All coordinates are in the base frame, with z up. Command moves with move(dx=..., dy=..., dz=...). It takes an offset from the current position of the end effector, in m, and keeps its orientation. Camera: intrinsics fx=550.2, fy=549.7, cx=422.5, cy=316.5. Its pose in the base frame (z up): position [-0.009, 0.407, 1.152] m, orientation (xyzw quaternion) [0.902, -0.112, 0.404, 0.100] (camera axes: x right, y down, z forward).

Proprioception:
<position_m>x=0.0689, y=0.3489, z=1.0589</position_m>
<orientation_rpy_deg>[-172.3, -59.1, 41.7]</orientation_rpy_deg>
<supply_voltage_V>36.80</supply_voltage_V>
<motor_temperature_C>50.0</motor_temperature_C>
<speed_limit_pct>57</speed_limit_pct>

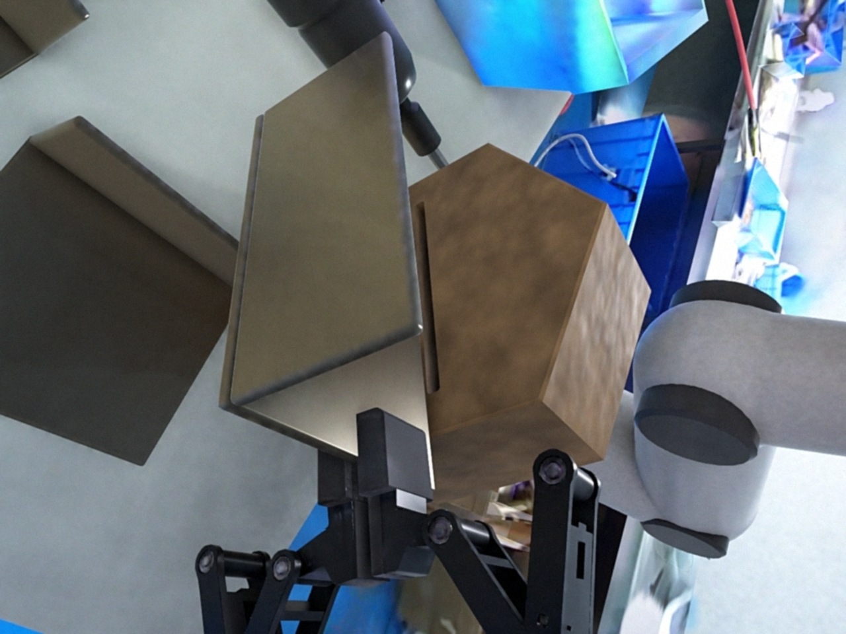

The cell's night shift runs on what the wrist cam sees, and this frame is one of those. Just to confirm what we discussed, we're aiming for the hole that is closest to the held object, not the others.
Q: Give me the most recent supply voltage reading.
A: 36.80 V
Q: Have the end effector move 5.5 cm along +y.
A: move(dx=0.0000, dy=0.0550, dz=0.0000)
